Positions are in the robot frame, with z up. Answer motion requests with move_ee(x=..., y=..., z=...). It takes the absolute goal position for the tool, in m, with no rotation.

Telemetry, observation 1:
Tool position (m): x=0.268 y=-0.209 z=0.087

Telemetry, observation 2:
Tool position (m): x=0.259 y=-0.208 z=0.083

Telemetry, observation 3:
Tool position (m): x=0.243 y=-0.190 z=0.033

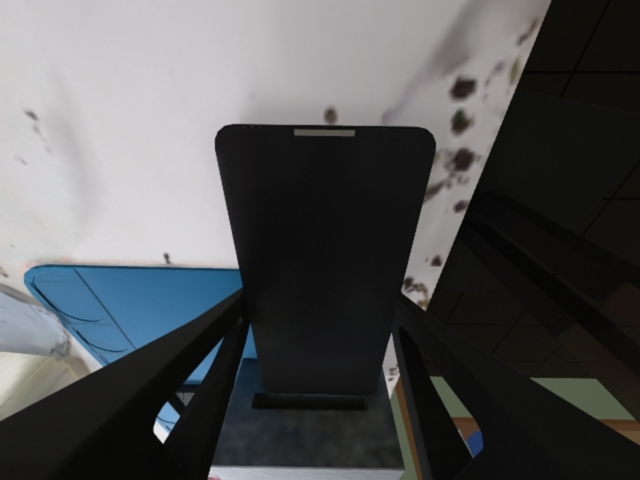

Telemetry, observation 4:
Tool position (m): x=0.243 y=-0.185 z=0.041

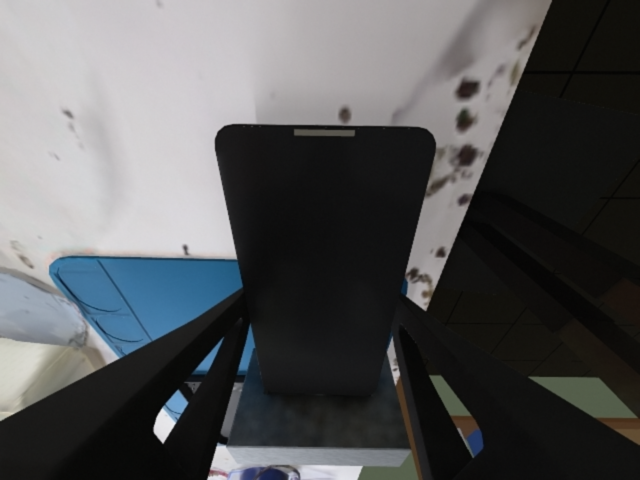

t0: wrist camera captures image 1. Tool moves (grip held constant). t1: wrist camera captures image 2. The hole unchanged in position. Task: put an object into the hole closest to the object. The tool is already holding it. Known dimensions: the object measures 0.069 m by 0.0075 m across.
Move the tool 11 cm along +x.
move_ee(x=0.353, y=-0.185, z=0.041)
